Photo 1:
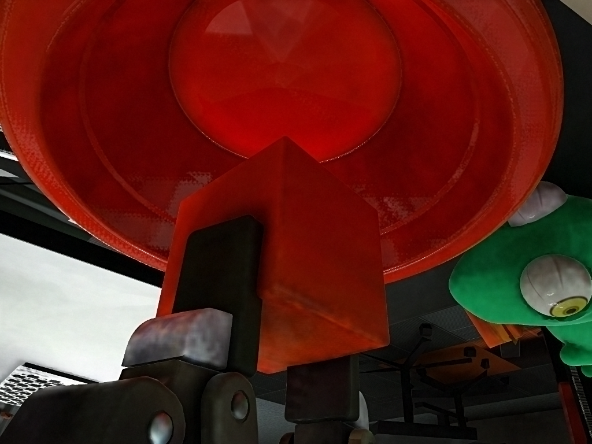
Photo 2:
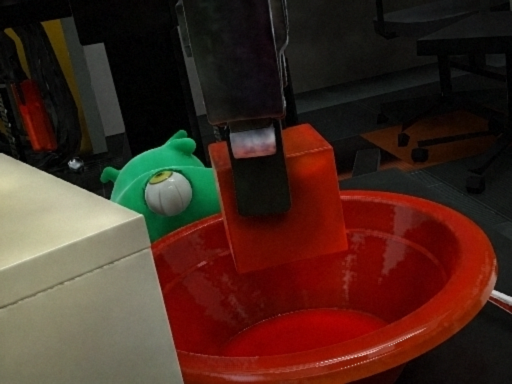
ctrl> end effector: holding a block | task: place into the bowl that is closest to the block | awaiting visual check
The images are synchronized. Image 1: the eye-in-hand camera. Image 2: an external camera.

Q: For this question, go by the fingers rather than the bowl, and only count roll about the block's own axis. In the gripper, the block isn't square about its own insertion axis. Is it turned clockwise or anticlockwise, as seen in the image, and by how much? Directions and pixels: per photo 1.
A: anticlockwise, 11°
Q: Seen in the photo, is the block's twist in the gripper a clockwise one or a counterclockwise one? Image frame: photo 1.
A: It's a counterclockwise twist.
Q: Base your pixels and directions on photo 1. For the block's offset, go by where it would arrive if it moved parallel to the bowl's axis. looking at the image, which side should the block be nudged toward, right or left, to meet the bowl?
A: left
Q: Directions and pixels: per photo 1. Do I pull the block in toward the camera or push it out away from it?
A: Pull it in toward the camera, 2 mm.
